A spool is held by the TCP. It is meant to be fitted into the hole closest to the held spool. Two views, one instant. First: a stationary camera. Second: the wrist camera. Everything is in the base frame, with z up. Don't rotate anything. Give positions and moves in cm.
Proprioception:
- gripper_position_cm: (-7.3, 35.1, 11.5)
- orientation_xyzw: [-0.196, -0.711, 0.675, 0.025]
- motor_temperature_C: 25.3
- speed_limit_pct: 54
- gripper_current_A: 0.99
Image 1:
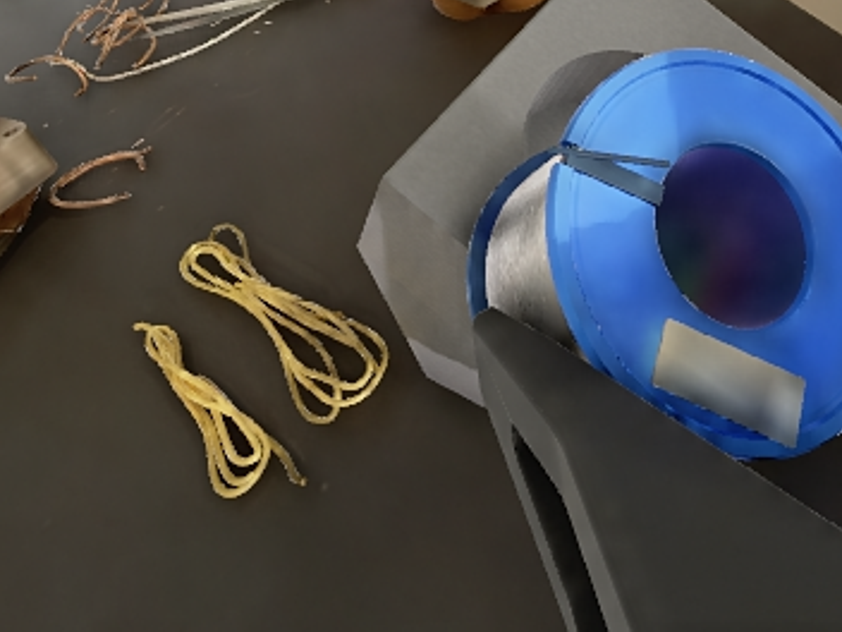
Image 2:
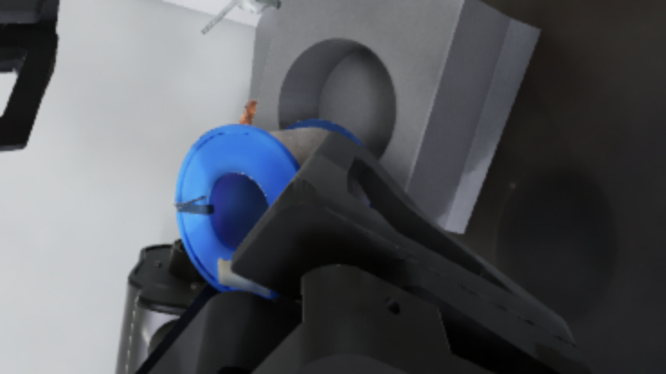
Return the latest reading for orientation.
[-0.196, -0.711, 0.675, 0.025]
